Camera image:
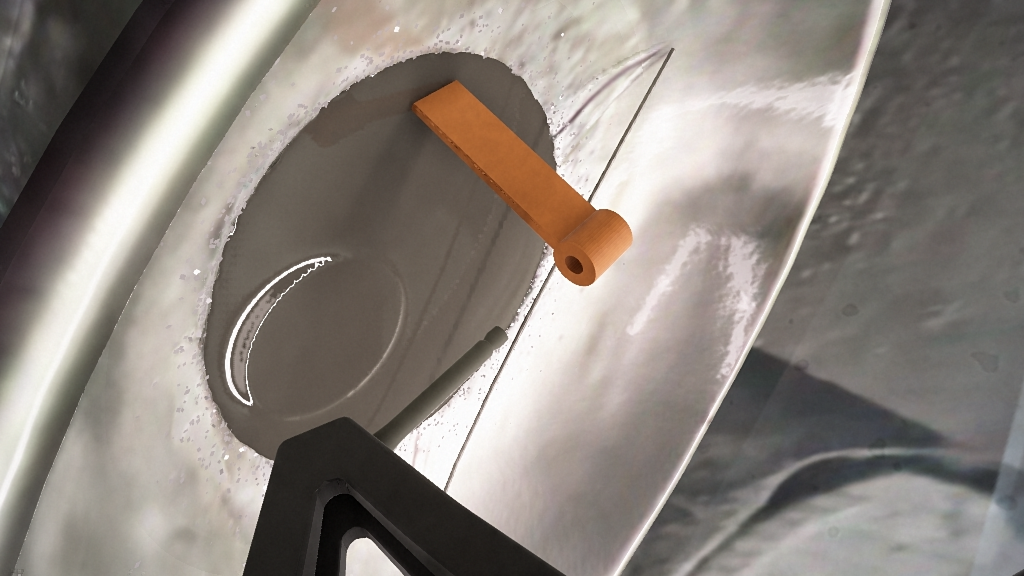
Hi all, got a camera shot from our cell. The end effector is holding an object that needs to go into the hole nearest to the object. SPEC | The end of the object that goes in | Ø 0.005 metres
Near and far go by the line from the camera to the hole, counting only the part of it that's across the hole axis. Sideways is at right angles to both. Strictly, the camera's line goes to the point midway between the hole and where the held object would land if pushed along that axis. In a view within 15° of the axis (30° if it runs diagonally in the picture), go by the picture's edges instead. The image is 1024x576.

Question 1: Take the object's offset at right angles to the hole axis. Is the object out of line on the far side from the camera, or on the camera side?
On the far side from the camera, 4.6 mm.
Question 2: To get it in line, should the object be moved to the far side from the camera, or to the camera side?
To the camera side, 4.6 mm.
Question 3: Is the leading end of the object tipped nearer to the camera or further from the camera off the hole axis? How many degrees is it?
Further, 1°
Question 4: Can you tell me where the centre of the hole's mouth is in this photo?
[573, 264]
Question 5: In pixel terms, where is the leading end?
[501, 333]
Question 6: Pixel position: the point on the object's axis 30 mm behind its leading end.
[413, 414]
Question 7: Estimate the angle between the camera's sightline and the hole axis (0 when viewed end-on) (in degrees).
53°
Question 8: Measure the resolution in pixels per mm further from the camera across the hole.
2.2
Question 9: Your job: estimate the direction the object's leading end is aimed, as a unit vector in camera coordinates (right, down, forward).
[0.64, -0.56, 0.52]
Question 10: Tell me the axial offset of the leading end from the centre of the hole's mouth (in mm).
28.0 mm
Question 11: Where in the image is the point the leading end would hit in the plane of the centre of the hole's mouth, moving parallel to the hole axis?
[566, 272]
